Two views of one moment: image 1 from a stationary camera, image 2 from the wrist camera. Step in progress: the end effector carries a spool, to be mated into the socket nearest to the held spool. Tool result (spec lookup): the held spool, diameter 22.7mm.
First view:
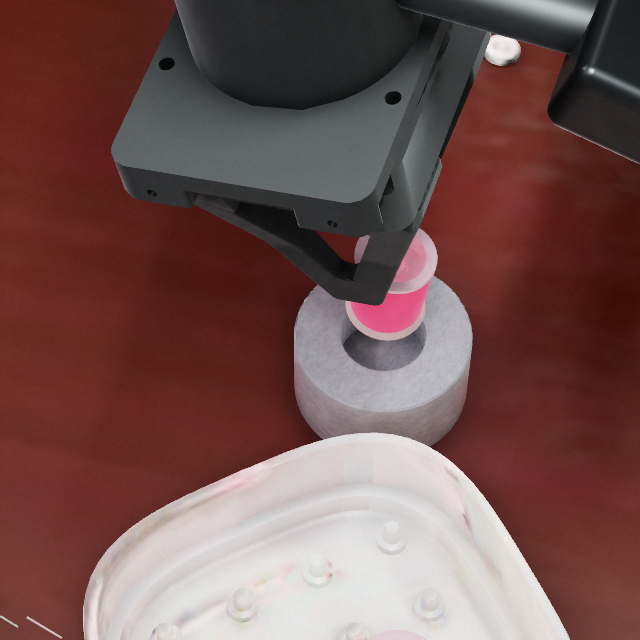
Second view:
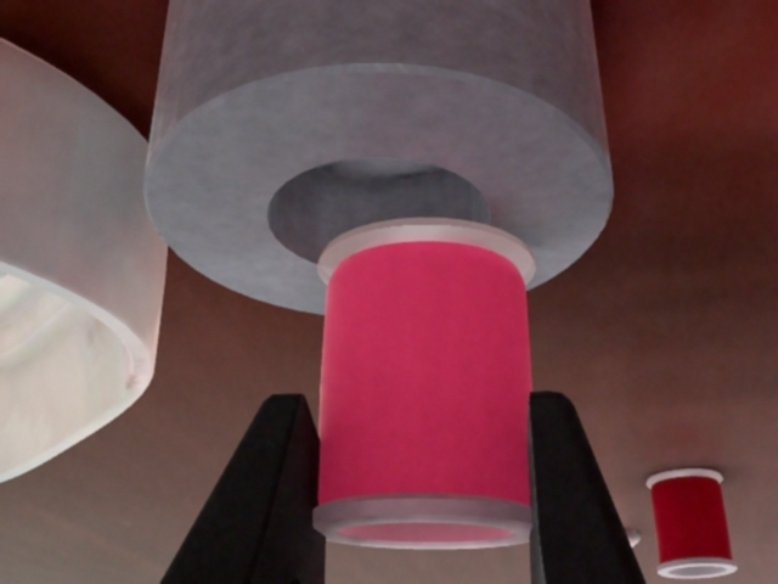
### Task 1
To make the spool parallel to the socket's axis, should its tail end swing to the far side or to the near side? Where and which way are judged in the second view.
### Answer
near side
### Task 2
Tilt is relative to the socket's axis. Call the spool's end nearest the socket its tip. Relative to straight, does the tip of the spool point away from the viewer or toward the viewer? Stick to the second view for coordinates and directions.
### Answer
toward
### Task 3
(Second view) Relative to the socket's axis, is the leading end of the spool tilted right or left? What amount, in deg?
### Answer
right, 1 degree
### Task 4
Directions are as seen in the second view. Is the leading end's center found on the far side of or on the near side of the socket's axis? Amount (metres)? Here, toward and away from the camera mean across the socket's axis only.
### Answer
near side, 0.002 m
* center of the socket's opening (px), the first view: (383, 334)
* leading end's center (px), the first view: (385, 306)
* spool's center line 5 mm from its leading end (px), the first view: (387, 297)
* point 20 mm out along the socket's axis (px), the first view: (385, 295)
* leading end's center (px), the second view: (425, 264)
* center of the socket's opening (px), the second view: (378, 221)
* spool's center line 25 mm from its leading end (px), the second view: (425, 505)
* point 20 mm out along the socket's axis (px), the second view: (377, 393)
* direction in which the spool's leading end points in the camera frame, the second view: [0.02, -0.93, 0.37]
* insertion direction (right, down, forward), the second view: [0.00, -0.89, 0.45]
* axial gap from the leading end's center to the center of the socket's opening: 0.006 m
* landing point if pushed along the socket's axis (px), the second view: (424, 213)
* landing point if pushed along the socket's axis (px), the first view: (384, 318)
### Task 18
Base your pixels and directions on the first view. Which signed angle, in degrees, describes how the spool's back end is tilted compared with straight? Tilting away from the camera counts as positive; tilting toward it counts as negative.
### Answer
-3°
